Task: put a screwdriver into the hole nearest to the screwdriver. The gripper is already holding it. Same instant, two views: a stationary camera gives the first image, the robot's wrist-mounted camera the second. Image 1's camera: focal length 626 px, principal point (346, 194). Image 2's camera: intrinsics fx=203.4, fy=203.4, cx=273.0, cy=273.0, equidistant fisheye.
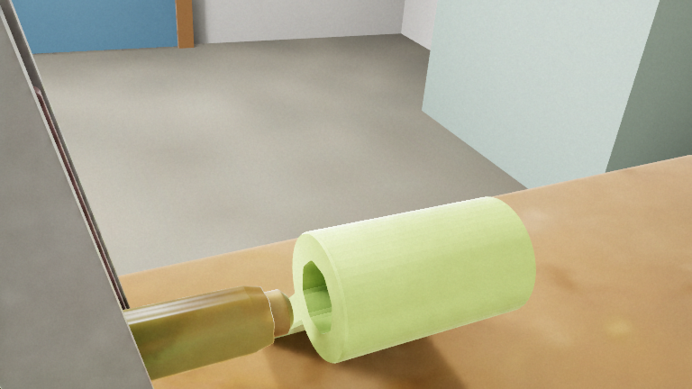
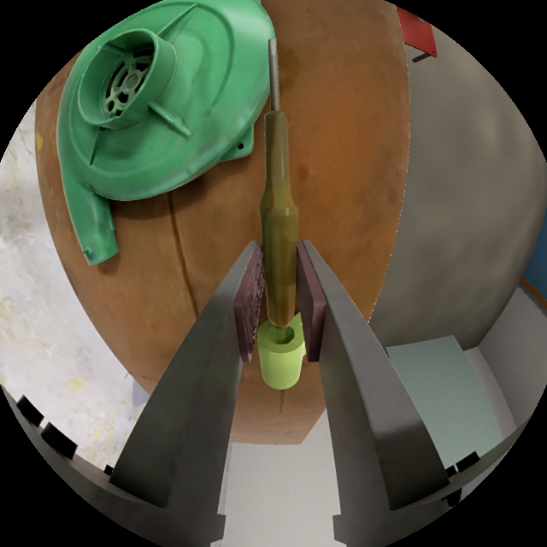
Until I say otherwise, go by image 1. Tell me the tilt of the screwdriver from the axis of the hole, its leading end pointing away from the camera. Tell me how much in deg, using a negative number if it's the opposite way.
1

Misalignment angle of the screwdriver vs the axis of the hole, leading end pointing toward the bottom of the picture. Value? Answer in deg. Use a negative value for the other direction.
1

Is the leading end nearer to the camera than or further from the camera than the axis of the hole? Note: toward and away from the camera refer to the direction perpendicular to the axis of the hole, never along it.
Further

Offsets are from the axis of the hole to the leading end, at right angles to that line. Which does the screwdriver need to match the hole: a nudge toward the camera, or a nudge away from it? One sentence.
It needs a nudge toward the camera.

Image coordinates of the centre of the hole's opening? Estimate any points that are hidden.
(316, 297)

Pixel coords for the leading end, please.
(287, 310)

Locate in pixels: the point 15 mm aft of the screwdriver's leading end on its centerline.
(221, 326)

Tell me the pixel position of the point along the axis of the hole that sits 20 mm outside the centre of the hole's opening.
(229, 318)

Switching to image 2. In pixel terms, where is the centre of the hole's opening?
(281, 333)

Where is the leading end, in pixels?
(281, 324)

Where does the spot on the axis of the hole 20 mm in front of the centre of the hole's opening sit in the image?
(281, 310)

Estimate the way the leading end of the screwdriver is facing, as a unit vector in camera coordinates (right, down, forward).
[0.04, 0.82, 0.57]

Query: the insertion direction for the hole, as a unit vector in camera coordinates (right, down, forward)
[0.02, 0.83, 0.55]

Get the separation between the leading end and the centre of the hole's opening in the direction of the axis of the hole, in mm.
6.8

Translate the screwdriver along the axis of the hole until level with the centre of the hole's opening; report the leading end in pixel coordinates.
(281, 331)

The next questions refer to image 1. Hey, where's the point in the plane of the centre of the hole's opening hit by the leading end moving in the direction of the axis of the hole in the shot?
(316, 303)

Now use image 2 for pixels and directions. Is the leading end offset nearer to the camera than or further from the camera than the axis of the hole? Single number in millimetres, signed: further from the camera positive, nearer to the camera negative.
1.6

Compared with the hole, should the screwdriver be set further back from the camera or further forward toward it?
Further forward

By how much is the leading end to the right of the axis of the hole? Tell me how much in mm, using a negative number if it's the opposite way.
0.0
